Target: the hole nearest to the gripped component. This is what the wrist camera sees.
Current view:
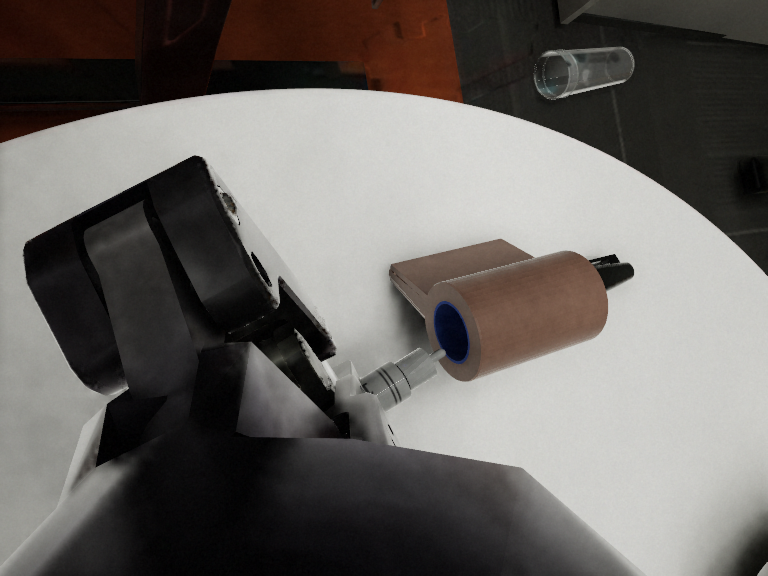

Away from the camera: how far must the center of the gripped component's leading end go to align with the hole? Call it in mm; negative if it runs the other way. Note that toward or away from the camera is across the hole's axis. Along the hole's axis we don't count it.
0.2
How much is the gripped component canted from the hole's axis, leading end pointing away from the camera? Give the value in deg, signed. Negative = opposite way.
-8
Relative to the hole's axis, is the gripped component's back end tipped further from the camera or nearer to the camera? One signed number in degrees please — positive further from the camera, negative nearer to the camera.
8
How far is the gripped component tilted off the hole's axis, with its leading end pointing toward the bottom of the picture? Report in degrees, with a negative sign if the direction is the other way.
-14
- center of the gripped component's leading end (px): (445, 350)
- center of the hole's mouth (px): (450, 332)
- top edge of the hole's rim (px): (441, 304)
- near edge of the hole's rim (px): (465, 327)
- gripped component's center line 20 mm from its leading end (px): (390, 384)
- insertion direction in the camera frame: [0.88, -0.22, 0.41]
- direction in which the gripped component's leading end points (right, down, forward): [0.83, -0.47, 0.30]
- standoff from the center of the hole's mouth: 3.9 mm
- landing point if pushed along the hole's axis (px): (455, 347)
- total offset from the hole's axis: 4.8 mm
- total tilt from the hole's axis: 16 degrees
